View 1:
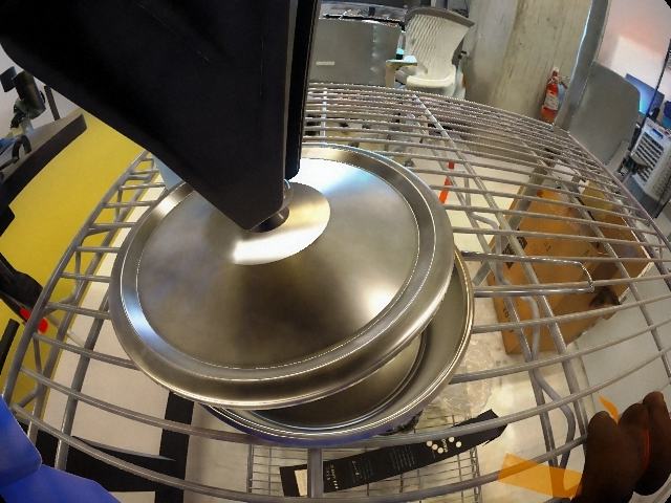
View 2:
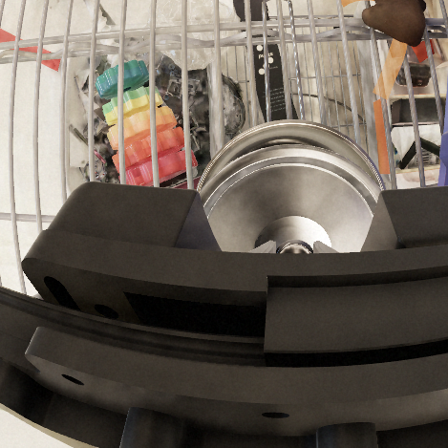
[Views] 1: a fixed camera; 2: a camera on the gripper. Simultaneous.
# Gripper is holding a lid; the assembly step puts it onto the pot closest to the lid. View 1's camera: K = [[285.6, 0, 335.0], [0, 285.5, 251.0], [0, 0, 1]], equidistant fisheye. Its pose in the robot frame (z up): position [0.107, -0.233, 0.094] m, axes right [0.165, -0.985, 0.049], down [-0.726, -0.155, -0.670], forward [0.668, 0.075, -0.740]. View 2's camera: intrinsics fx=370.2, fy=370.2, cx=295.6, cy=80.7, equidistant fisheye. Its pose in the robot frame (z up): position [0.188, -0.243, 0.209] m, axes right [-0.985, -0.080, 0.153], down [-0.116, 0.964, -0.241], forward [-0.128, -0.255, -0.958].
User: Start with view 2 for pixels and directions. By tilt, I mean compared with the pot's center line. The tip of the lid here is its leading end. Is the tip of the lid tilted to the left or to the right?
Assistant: The tip is tilted to the right.
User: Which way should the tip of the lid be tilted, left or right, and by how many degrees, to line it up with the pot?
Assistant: Left, 2 degrees
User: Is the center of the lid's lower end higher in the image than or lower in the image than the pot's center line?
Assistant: Lower
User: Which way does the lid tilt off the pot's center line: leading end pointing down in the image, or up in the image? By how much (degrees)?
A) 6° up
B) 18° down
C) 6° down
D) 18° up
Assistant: A
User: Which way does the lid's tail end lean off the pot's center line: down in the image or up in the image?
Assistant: Down
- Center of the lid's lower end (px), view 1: x=268, y=228
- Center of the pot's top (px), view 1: x=313, y=264
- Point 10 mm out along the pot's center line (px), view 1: x=313, y=240
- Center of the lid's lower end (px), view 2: x=291, y=250
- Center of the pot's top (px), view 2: x=294, y=219
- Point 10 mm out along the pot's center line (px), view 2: x=298, y=222
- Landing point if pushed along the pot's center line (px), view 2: x=288, y=246
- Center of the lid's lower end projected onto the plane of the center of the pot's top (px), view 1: x=272, y=252
